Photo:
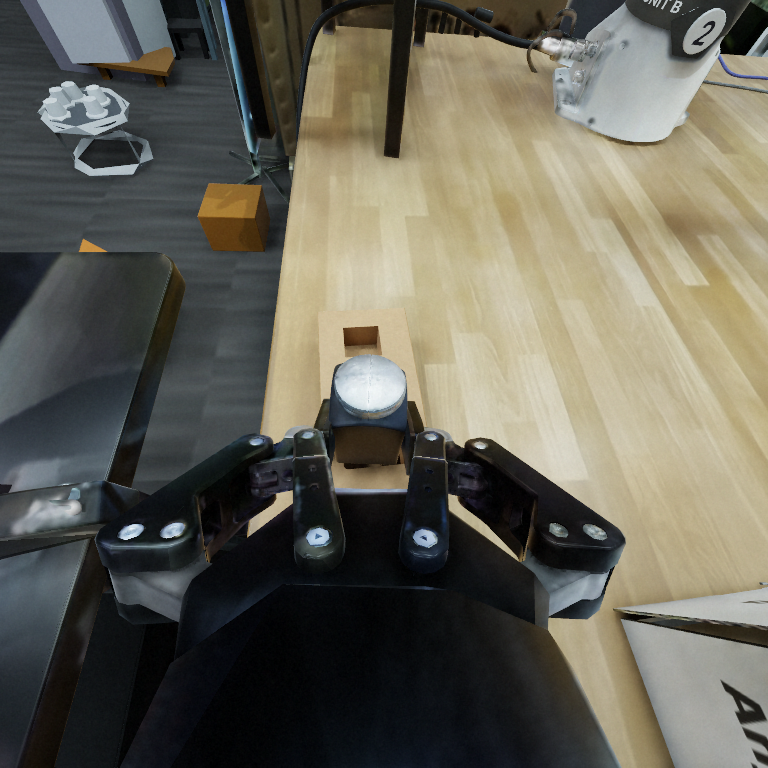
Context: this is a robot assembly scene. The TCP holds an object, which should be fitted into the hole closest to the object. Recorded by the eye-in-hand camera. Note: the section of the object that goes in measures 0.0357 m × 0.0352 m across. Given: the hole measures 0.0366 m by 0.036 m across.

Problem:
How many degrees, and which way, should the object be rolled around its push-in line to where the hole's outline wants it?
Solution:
8° counterclockwise.
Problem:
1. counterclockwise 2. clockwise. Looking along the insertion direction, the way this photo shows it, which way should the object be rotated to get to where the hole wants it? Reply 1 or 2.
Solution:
1
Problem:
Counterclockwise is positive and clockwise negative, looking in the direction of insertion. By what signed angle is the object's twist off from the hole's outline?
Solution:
-8°
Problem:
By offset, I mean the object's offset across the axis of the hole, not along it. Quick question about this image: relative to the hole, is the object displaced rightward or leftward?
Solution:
It's displaced leftward.
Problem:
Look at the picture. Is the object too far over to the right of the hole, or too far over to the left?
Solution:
left
